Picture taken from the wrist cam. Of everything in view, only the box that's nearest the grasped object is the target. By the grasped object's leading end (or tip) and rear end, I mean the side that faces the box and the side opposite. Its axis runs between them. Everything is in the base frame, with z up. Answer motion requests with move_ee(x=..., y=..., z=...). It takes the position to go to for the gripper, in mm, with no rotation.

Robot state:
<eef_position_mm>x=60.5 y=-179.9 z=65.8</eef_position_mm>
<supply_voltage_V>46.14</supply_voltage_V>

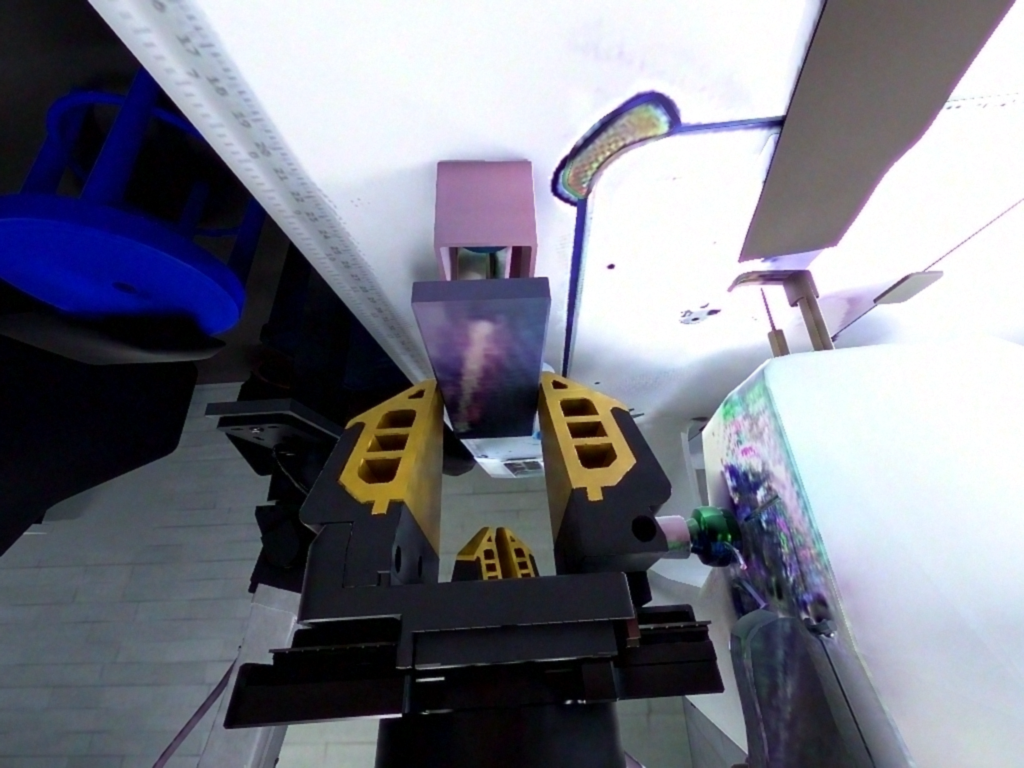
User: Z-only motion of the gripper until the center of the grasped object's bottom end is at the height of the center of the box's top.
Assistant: move_ee(x=60.5, y=-179.9, z=37.5)
